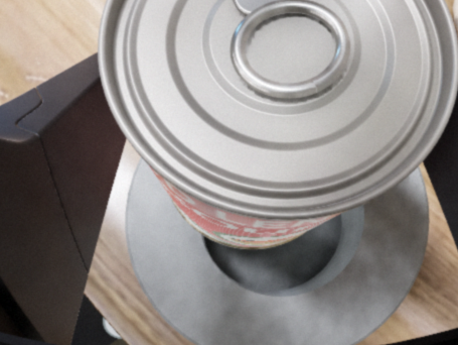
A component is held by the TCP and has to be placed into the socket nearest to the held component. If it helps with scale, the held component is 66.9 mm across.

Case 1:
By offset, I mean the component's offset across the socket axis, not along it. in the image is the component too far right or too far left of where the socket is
too far left

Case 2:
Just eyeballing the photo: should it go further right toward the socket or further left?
It should go further right.

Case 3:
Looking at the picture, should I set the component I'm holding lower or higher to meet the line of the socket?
lower

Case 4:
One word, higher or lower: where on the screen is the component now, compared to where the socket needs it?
higher

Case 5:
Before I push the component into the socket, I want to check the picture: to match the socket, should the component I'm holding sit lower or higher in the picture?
lower
